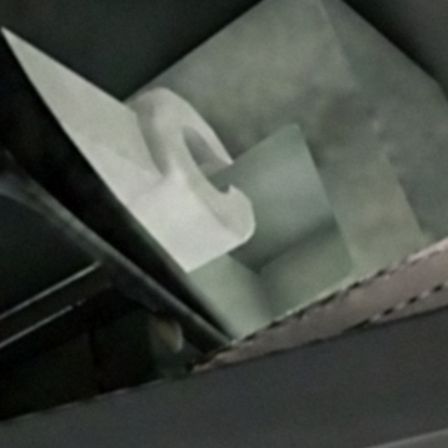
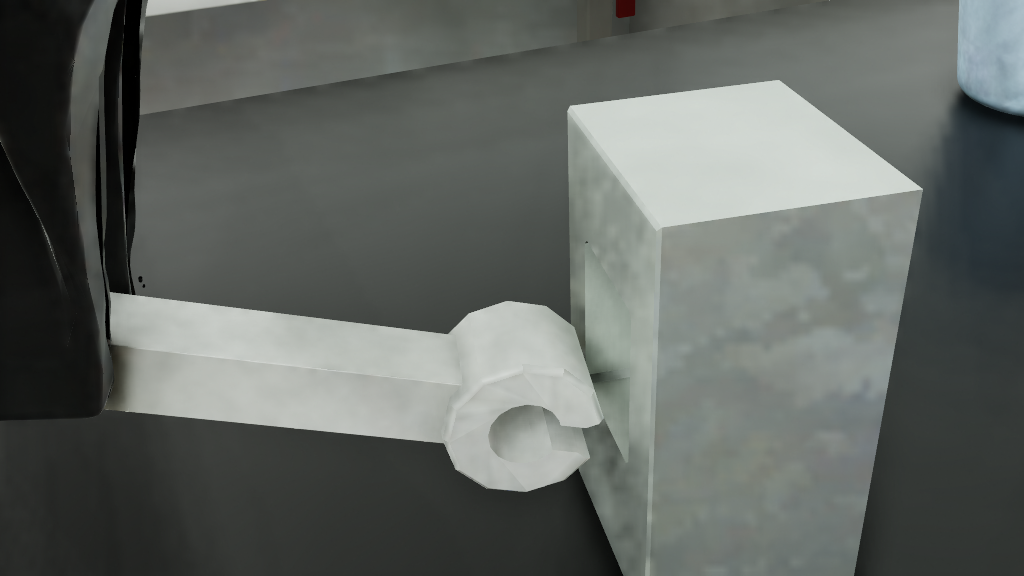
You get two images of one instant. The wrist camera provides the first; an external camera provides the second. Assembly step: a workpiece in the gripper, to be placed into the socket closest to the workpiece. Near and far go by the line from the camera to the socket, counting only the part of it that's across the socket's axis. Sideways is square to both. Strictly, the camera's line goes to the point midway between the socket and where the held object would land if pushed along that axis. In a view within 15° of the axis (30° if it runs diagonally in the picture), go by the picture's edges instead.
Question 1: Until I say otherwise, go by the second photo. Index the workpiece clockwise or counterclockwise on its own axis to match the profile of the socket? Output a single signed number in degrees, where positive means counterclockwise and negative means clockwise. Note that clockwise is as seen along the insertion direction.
1
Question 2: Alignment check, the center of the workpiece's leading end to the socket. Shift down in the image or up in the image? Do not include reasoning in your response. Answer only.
Up
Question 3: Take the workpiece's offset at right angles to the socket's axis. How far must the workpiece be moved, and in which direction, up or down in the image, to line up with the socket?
8 mm up
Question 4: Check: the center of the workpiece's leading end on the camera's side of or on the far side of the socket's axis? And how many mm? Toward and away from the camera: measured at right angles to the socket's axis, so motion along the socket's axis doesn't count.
2 mm to the camera's side
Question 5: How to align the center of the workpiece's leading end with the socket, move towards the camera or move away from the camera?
Away
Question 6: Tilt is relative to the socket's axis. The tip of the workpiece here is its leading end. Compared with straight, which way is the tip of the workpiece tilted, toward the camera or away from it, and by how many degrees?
Away from the camera, 6°
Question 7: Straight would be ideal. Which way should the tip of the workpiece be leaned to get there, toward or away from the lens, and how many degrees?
Toward the lens, 6°
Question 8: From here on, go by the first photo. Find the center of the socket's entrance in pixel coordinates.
x=252, y=236
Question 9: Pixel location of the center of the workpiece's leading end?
x=187, y=215
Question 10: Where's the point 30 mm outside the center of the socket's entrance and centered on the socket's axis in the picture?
x=121, y=141
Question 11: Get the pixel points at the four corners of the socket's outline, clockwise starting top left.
x=164, y=206, x=295, y=118, x=356, y=271, x=207, y=359
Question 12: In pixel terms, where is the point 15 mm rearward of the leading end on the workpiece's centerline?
x=138, y=186
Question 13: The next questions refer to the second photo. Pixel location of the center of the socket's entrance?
x=606, y=350
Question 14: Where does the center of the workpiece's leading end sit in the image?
x=586, y=403
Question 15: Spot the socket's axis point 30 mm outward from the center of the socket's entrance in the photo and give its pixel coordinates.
x=432, y=379
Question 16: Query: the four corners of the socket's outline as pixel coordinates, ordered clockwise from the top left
x=584, y=237, x=631, y=313, x=628, y=467, x=585, y=380
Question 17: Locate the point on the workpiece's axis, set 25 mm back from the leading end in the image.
x=439, y=387
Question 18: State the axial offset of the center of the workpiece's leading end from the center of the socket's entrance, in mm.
5
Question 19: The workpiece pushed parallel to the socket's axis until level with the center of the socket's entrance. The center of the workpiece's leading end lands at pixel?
x=617, y=398
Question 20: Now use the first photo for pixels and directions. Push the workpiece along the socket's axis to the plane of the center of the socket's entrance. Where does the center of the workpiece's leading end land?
x=210, y=230
